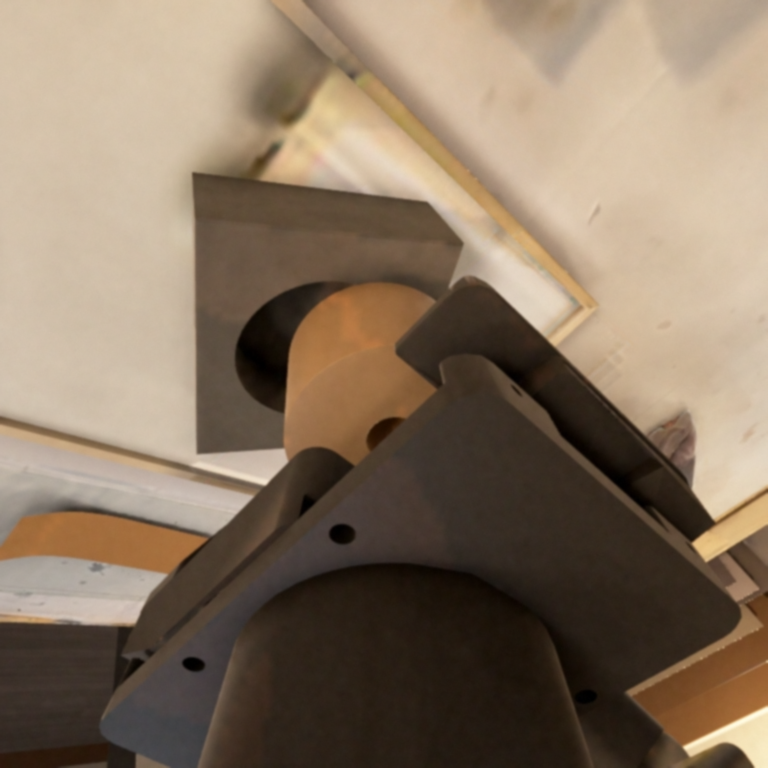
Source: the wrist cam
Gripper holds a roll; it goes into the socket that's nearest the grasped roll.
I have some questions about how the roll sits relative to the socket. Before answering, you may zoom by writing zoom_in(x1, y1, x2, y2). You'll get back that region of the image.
zoom_in(190, 200, 600, 610)
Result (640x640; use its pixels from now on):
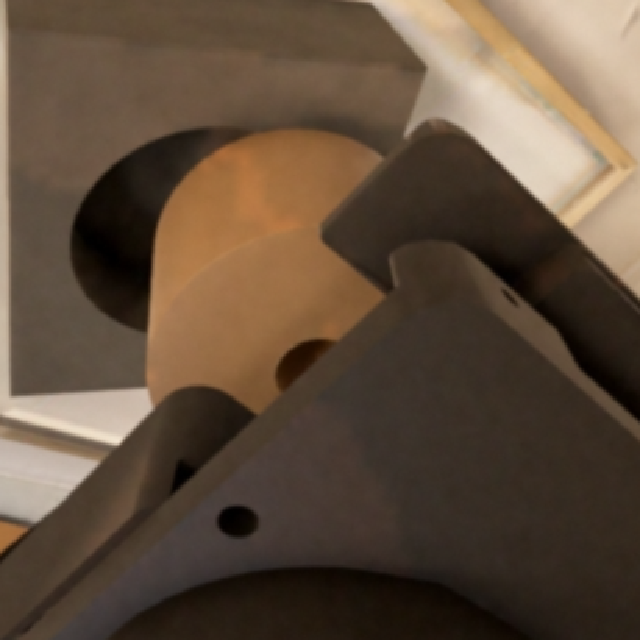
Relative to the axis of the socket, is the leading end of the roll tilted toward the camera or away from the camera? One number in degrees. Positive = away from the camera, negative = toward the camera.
12
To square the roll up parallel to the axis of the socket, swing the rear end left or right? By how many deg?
right, 7 degrees
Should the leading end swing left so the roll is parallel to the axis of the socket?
yes
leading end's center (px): (290, 254)
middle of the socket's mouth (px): (206, 242)
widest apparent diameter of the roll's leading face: 269 px
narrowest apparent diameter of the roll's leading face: 230 px
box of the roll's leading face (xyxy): [154, 127, 420, 360]
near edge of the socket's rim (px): (160, 137)
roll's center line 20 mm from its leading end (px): (300, 298)
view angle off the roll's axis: 31 degrees
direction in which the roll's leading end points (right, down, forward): [-0.13, -0.54, 0.83]
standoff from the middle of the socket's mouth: 13.2 mm
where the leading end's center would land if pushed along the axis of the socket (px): (276, 223)
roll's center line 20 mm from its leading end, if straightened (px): (314, 307)
